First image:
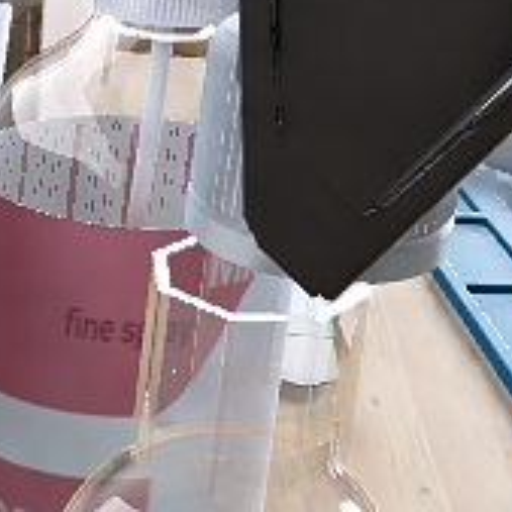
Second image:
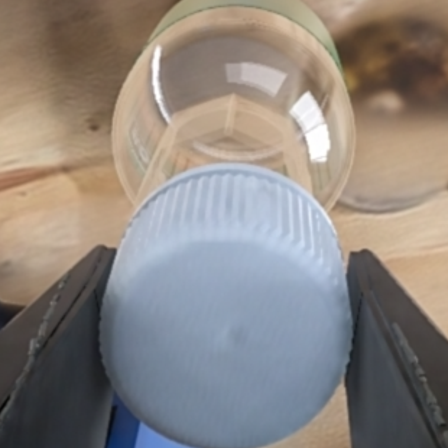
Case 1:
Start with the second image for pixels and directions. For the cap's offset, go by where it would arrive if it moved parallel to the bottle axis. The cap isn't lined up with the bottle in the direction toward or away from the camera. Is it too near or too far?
Too far

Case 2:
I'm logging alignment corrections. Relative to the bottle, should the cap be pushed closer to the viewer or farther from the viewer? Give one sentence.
It should be pushed closer to the viewer.

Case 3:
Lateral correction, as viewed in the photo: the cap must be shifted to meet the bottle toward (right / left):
Left

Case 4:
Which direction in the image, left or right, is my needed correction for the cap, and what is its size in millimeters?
Left, 1.8 mm
